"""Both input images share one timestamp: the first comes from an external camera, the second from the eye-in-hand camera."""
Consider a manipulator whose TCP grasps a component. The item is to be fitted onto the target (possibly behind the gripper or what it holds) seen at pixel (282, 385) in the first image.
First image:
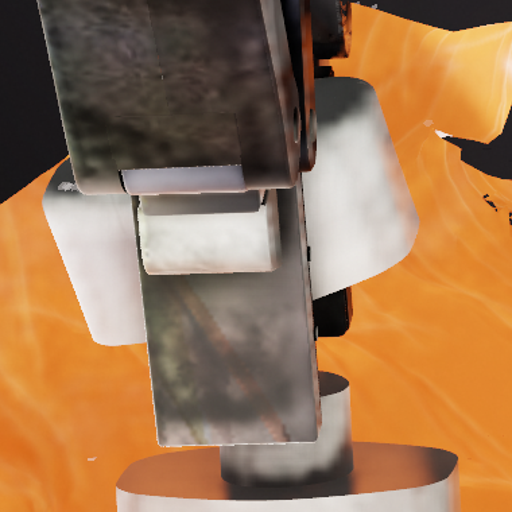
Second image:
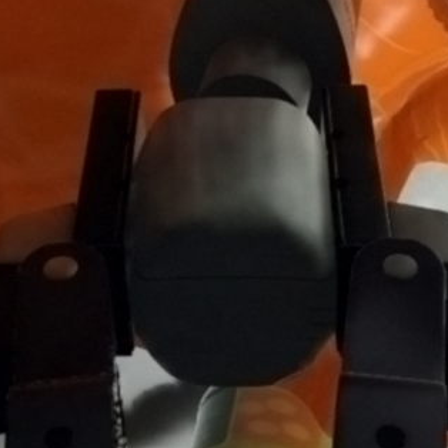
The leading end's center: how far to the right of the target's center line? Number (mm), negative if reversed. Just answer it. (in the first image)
-3
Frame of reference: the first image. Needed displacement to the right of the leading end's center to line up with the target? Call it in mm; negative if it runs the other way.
+3
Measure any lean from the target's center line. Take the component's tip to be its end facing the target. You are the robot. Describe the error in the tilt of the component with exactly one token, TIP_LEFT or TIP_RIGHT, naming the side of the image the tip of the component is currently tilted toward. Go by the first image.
TIP_RIGHT
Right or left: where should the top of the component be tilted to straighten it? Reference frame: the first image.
right
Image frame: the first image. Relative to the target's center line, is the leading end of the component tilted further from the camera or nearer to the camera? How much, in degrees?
Further, 7.4 deg
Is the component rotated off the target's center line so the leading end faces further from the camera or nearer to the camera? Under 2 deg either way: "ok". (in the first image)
Further
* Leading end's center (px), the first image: (256, 279)
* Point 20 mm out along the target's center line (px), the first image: (274, 238)
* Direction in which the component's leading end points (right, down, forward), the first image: [0.30, 0.89, 0.35]
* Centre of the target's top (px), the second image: (247, 120)
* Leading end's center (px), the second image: (233, 191)
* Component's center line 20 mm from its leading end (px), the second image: (234, 308)
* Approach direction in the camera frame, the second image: [0.20, -0.51, 0.84]
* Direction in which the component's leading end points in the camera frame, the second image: [0.02, -0.71, 0.70]
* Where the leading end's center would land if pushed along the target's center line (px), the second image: (249, 133)
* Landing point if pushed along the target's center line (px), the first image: (263, 386)
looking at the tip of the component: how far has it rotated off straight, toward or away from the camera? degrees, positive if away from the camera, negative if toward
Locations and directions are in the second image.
-12.3°
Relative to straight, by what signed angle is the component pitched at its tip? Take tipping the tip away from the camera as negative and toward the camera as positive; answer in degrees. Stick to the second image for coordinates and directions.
+12.3°
